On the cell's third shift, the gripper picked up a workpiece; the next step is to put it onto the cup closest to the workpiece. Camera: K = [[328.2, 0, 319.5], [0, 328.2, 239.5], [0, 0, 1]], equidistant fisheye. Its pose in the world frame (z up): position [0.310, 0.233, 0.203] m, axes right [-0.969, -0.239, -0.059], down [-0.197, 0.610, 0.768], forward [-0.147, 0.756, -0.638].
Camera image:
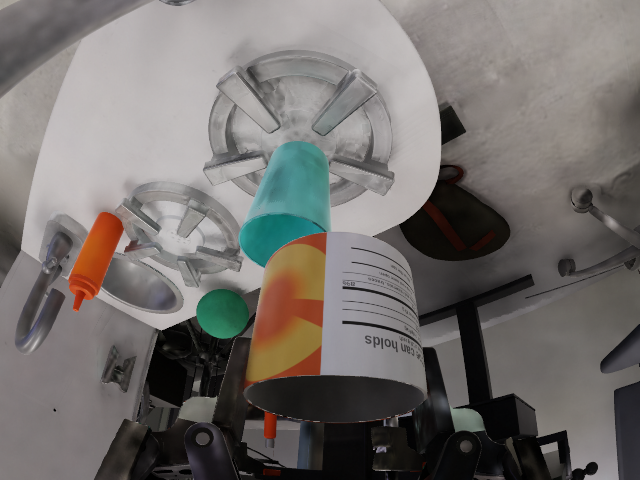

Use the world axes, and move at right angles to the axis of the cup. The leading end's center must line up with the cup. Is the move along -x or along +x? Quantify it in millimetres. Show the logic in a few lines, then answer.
Move right ≈ -26.2 mm, along [-0.99, -0.16, 0.00]
Move farther from the camera ≈ 8.9 mm, along [-0.16, 0.99, 0.00]
x: -26.2 × -0.99 + 8.9 × -0.16 = 24.5 mm
So: +x, 24.5 mm
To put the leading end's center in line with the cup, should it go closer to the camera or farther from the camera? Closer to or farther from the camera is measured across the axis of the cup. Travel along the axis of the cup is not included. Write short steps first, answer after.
Leading end at [337, 282], cup at [285, 247]
Gap along the axis ≈ 23.7 mm
Pushed straight on, it lands at [338, 240]
Its miss has a component of 11.3 px closer to the camera
Scale that way ≈ 1.27 px/mm
Offset = 11.3 / 1.27 = 8.9 mm
So: Farther
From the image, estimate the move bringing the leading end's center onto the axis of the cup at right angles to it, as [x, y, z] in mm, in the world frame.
[24.4, 13.0, 0.0]
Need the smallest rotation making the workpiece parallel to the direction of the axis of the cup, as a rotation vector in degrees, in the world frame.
[-4, 0, 0]
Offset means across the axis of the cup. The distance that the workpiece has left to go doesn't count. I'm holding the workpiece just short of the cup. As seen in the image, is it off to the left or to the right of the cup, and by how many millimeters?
To the right, 26.2 mm
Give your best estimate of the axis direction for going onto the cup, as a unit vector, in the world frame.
[0.00, 0.00, -1.00]
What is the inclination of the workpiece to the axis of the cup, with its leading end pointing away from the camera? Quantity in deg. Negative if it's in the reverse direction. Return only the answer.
+4
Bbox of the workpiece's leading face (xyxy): [264, 229, 411, 319]
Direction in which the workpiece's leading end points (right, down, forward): [0.05, -0.72, 0.69]
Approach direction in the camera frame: [0.06, -0.77, 0.64]
